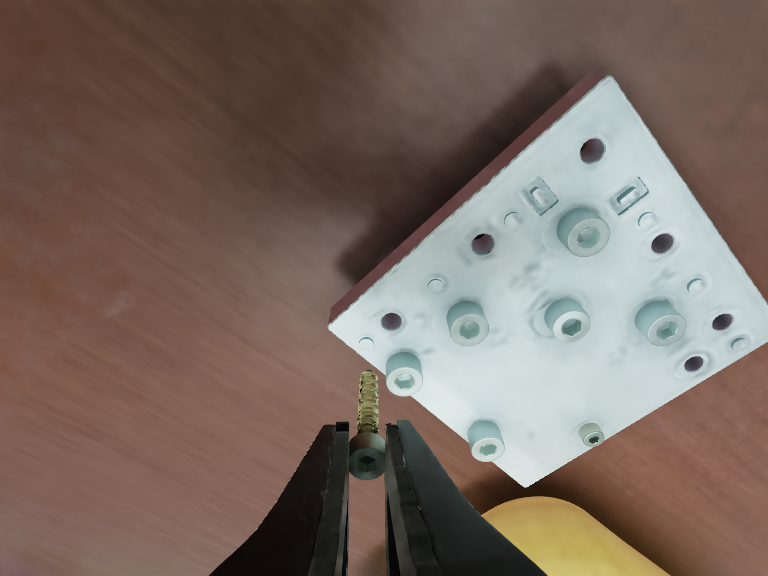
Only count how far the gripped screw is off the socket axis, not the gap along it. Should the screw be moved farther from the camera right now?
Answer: Yes

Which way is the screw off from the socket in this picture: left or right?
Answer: left

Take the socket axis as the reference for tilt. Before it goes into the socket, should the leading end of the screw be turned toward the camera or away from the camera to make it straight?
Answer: toward

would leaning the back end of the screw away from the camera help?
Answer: yes
